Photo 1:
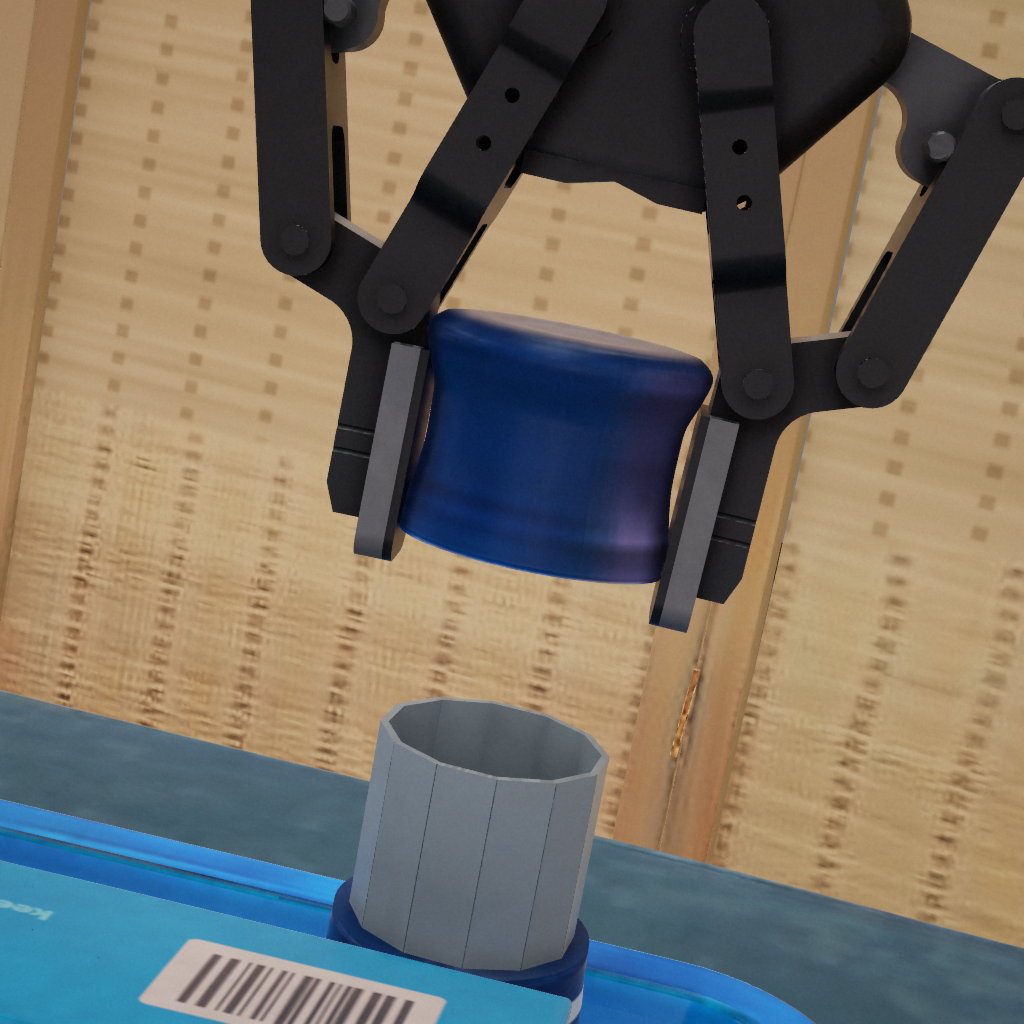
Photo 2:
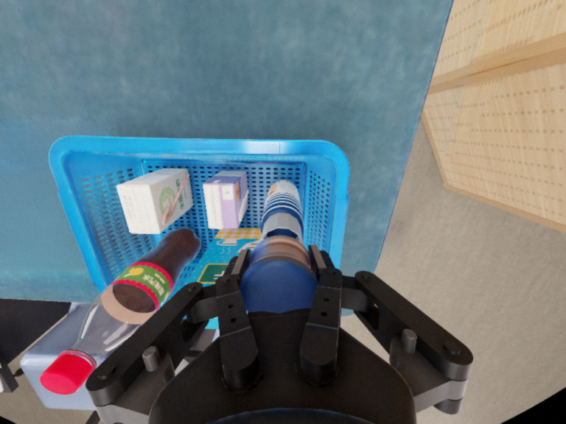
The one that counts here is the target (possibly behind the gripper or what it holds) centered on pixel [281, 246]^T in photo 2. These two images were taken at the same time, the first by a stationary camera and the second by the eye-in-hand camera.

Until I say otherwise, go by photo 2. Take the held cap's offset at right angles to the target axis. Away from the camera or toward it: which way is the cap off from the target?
toward
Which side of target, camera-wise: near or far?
Near.
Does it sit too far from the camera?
No.
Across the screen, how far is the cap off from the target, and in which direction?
0.6 mm to the left
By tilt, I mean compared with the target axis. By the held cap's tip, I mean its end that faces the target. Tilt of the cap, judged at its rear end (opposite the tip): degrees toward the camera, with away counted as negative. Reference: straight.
5°
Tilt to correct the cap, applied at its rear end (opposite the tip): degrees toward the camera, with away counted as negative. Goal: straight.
-5°
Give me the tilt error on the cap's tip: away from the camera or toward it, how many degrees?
Away from the camera, 5°
